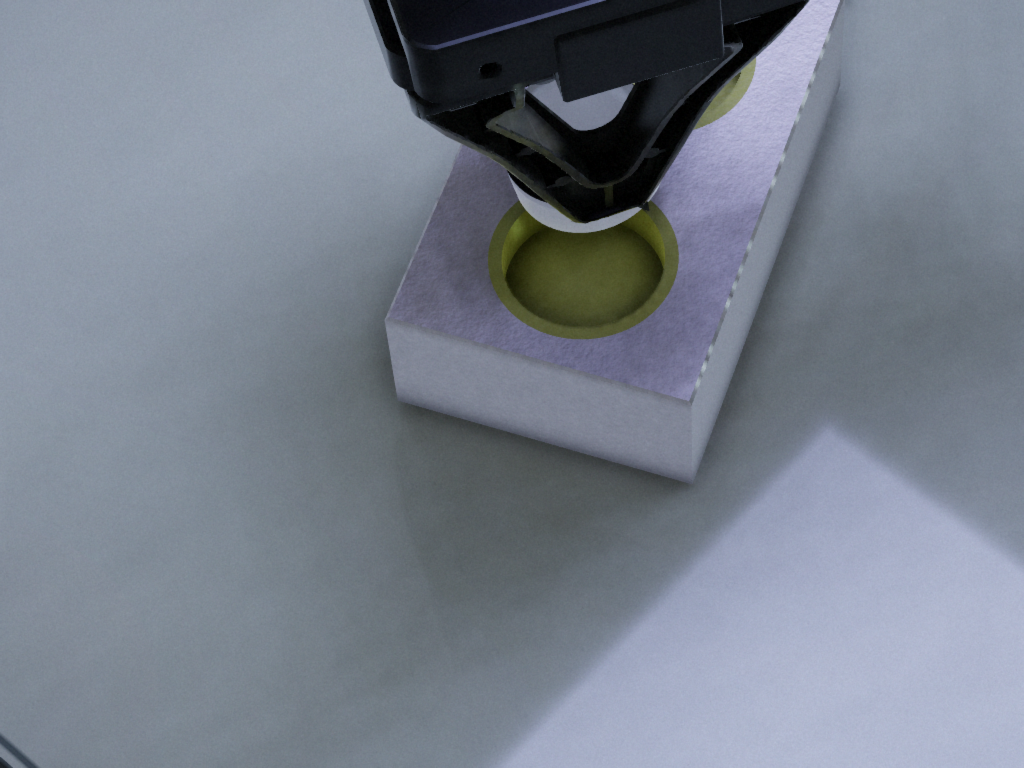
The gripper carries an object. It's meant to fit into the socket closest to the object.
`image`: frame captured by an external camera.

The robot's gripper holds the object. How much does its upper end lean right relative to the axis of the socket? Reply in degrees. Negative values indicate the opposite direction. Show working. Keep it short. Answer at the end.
Bottom at (590, 166)
10 mm back along its center line: (577, 136)
If it were straight, that would be at (588, 134)
The difference has a component of 10.8 px left
At about 5.89 px/mm, that's 10.8 / 5.89 = 1.8 mm
Its upper end leans asin(1.8 / 10) = 10° that way, so its bottom points right
So: -10
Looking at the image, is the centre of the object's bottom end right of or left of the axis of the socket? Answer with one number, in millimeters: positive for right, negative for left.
+2.1
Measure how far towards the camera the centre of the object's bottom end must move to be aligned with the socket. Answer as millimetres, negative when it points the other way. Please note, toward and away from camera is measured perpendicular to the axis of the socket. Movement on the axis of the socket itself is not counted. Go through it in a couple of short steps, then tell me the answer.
Bottom at (590, 166), socket at (583, 257)
Gap along the axis ≈ 5.4 mm
Pushed straight in, it lands at (591, 184)
Its miss has a component of 72.4 px away from the camera
Scale that way ≈ 4.86 px/mm
Offset = 72.4 / 4.86 = 14.9 mm
So: +14.9
